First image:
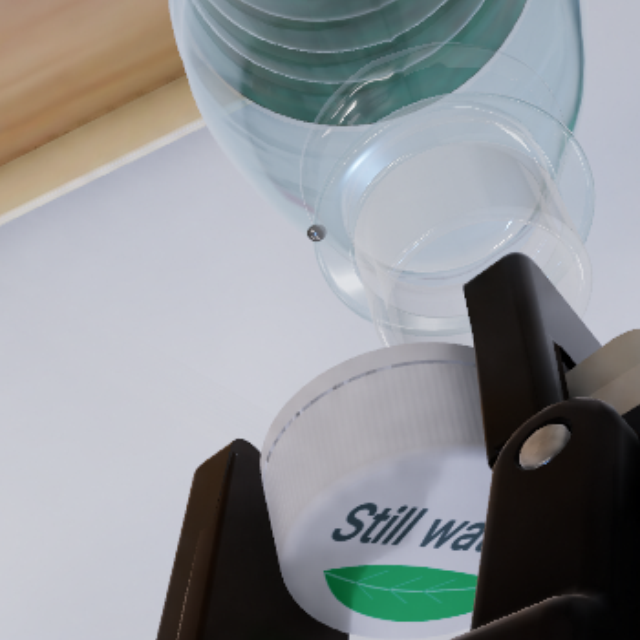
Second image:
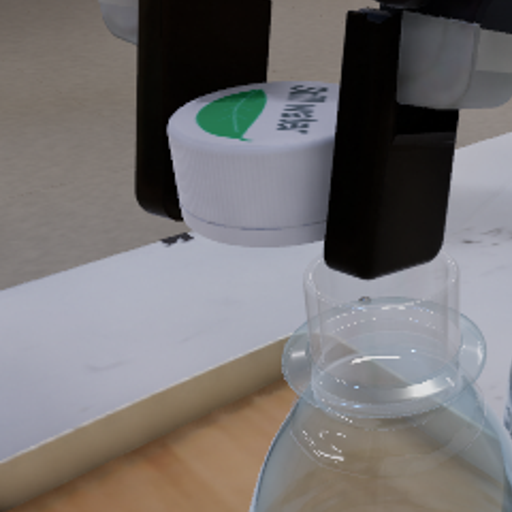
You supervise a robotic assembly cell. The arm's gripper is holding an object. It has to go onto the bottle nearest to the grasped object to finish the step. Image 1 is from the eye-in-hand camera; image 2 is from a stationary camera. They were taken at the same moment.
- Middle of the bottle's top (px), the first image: (484, 303)
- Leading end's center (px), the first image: (405, 448)
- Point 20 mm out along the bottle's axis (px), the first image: (529, 424)
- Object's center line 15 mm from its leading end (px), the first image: (431, 552)
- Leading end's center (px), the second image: (290, 200)
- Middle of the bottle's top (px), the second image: (382, 270)
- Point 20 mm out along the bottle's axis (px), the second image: (376, 155)
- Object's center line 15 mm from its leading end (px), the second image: (276, 112)
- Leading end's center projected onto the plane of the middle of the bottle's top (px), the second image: (295, 253)
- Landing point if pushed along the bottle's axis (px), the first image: (390, 391)
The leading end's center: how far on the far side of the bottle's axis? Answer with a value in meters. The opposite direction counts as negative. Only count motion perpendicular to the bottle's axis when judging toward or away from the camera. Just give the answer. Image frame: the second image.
0.0080
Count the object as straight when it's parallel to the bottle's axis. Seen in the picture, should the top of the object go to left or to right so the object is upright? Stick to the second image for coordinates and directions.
right
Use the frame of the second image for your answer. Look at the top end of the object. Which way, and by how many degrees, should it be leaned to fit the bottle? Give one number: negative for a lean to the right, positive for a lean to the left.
-2°
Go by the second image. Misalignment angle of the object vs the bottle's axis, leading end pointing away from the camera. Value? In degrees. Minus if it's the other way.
1
